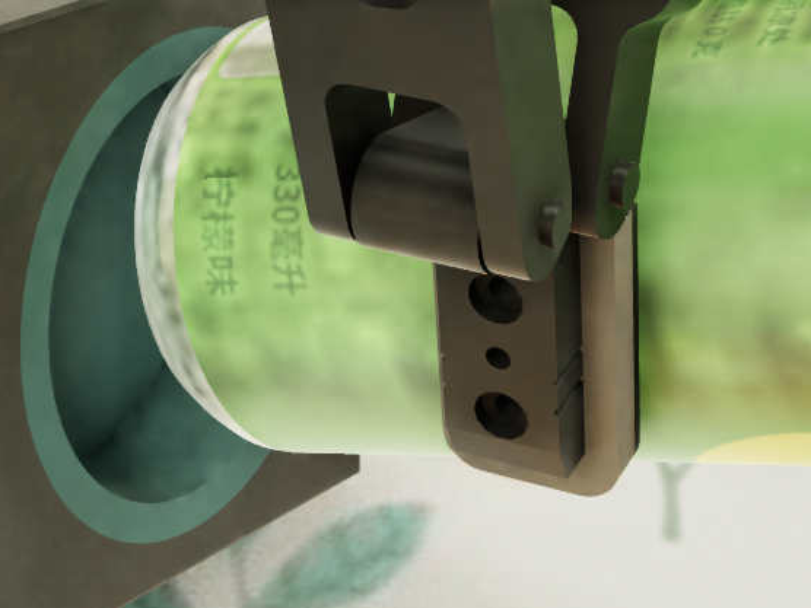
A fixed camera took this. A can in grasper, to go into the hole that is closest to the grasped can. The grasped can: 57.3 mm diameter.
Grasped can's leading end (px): [241, 234]
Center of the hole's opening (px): [188, 288]
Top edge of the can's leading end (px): [252, 47]
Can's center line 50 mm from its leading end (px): [576, 227]
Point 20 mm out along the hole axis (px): [312, 315]
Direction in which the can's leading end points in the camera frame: [-0.83, -0.02, 0.56]
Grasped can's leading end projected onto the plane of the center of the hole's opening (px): [213, 229]
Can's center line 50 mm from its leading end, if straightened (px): [570, 302]
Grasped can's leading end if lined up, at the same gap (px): [215, 294]
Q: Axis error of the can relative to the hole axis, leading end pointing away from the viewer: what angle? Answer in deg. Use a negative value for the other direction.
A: +1.3
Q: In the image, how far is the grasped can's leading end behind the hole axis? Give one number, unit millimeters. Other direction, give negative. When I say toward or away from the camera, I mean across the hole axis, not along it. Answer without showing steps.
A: +3.0
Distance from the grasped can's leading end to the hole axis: 8.9 mm
